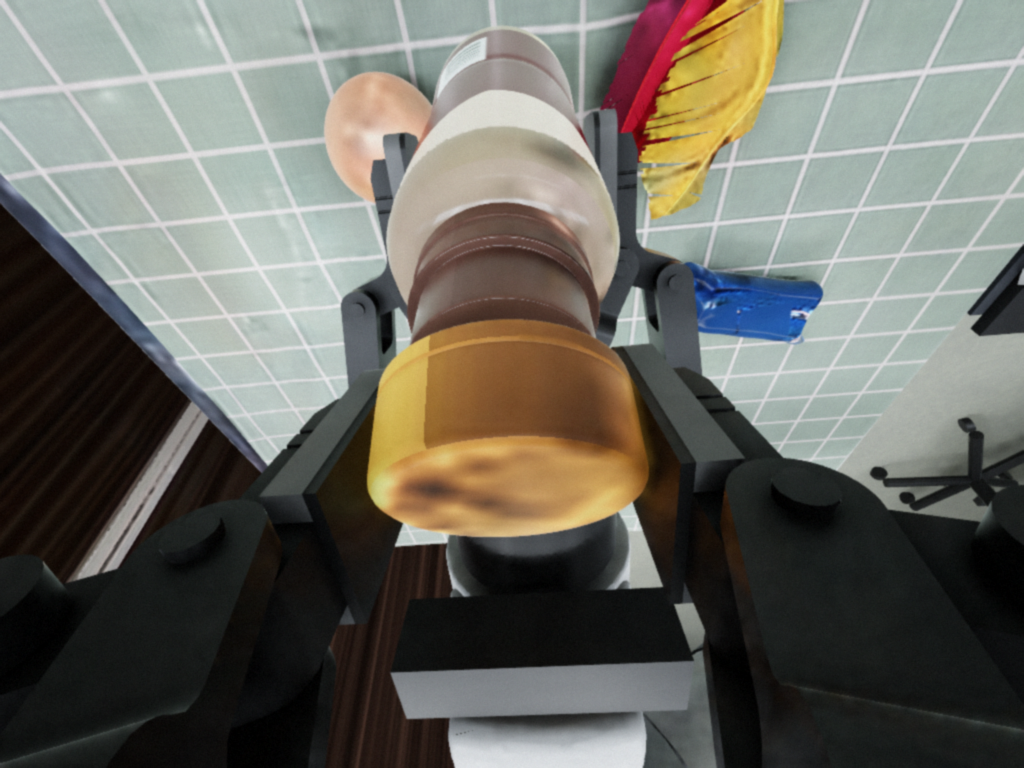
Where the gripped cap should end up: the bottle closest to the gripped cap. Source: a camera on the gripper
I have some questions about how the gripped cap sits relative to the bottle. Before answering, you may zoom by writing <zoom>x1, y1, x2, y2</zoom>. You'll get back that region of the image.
<zoom>340, 220, 680, 560</zoom>
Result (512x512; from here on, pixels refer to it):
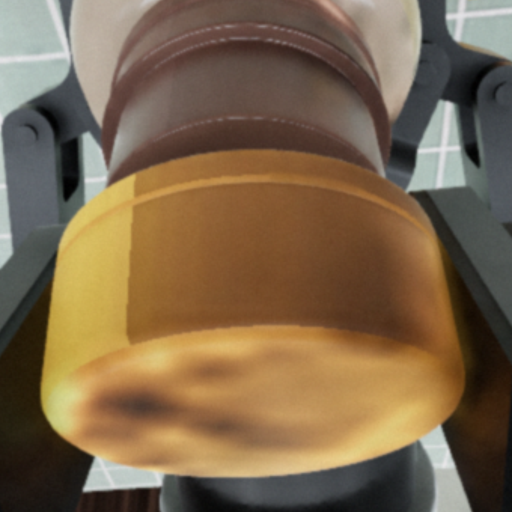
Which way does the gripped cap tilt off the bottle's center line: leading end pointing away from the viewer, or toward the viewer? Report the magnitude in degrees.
9° toward
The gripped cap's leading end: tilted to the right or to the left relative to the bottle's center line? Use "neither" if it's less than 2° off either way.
neither
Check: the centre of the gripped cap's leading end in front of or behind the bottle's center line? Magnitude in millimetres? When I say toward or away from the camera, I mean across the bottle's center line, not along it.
2.2 mm in front
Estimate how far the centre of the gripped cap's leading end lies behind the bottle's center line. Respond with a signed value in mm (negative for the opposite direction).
-2.2
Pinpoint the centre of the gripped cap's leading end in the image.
(249, 274)
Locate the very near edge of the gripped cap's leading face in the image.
(248, 147)
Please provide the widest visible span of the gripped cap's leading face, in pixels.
378
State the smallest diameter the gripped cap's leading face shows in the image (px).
206
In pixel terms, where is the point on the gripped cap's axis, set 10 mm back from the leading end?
(252, 360)
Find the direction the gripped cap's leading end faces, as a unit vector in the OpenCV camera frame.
[-0.05, -0.82, 0.56]
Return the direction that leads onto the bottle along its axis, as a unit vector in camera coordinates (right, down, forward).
[-0.02, -0.72, 0.69]
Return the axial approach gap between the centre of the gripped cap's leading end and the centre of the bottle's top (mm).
7.8
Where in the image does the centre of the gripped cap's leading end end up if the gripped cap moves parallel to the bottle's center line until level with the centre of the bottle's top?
(248, 223)
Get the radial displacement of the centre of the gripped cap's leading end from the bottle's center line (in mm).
2.2
